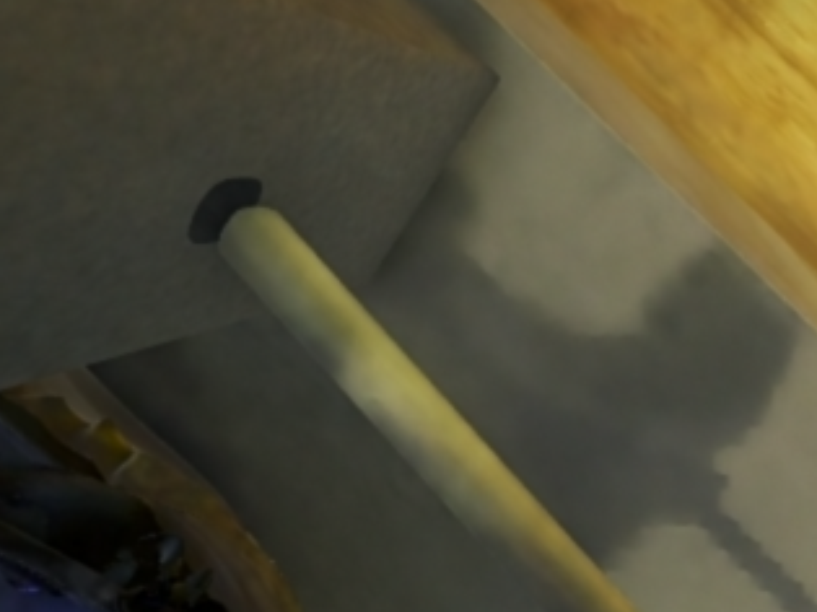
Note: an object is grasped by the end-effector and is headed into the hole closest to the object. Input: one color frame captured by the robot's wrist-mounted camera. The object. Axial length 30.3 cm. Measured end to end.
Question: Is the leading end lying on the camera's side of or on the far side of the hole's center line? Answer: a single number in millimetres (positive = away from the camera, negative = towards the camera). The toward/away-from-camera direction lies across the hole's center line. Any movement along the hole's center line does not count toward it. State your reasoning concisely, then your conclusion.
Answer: Leading end at (245, 228), hole at (226, 211)
Gap along the axis ≈ 2.7 mm
Pushed straight in, it lands at (232, 216)
Its miss has a component of 8.3 px away from the camera
Scale that way ≈ 3.53 px/mm
Offset = 8.3 / 3.53 = 2.4 mm
Final answer: 2.4
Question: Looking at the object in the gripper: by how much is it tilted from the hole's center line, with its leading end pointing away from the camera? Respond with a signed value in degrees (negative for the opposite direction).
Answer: 6
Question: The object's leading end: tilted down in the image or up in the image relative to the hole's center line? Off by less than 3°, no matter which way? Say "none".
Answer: up
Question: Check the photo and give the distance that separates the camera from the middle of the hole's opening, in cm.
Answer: 12.0 cm
